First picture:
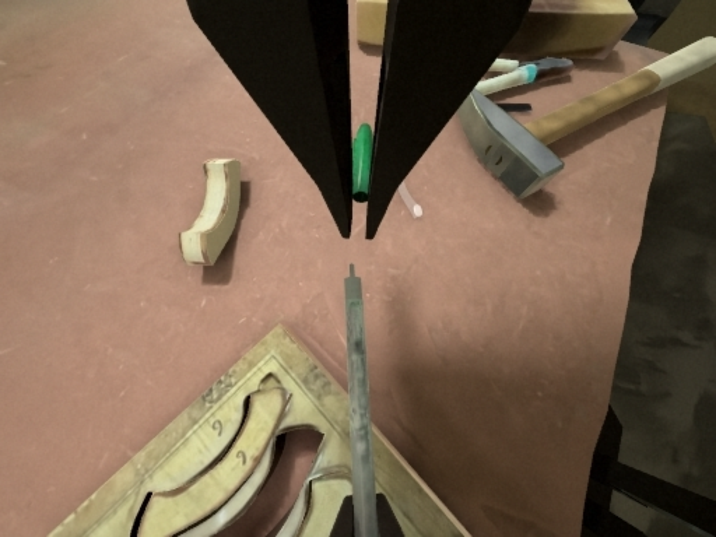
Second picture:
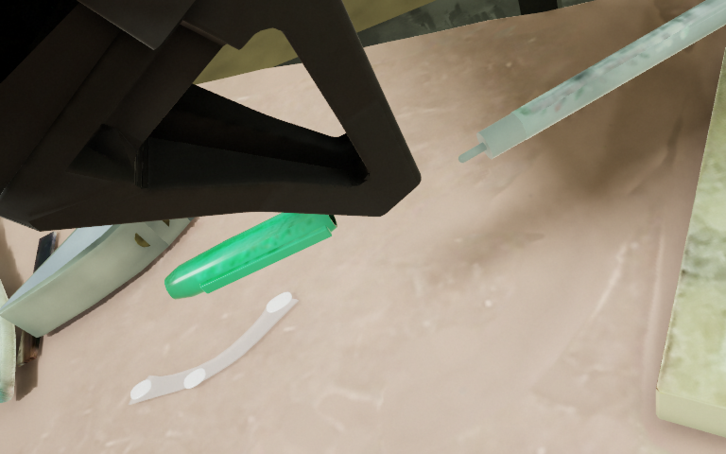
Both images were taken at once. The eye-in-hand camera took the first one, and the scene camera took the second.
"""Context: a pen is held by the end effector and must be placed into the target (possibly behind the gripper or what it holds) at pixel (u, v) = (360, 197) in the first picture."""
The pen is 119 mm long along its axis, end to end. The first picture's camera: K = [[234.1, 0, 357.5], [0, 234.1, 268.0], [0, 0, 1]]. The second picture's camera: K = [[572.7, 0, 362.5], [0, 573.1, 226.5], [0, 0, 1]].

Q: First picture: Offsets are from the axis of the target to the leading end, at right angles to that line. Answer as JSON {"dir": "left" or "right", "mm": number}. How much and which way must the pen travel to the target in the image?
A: {"dir": "right", "mm": 2}
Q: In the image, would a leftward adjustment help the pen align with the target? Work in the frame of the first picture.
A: No
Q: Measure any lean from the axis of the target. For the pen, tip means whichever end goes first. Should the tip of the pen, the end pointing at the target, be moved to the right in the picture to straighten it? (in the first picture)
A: Yes
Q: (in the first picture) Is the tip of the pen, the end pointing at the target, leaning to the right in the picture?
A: No
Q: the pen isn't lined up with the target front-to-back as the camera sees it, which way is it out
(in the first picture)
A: back, away from the camera
